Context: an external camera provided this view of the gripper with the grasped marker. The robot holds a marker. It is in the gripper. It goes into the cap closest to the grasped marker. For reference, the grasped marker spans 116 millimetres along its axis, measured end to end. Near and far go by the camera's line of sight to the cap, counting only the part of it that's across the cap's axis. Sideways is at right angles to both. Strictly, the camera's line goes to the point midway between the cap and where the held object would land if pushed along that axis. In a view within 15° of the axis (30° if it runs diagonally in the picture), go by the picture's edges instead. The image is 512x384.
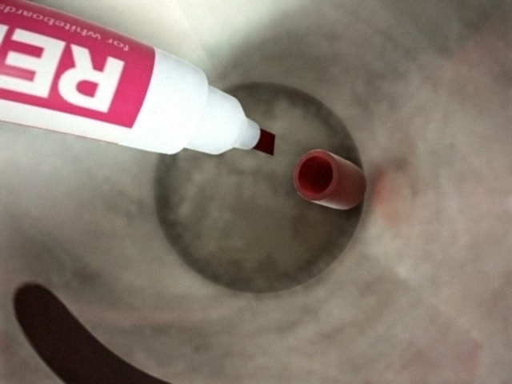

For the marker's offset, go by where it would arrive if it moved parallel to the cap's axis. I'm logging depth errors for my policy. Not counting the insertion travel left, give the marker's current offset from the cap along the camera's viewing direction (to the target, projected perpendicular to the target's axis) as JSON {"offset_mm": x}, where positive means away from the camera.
{"offset_mm": -0.9}
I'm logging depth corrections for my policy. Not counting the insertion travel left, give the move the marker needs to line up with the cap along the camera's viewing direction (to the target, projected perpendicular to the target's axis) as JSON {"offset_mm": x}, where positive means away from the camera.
{"offset_mm": 0.9}
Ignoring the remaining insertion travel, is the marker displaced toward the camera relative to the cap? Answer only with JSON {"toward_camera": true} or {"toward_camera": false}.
{"toward_camera": true}
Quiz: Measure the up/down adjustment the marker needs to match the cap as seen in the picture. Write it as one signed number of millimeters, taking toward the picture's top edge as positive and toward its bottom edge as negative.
-2.8 mm
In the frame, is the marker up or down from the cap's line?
It's up from the line in the frame.
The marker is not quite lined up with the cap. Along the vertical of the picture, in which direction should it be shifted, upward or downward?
Downward
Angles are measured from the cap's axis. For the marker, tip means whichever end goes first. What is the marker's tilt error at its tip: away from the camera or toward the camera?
The tip is off by 2° toward the camera.
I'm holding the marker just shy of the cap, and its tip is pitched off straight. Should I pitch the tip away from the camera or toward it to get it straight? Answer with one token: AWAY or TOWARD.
AWAY
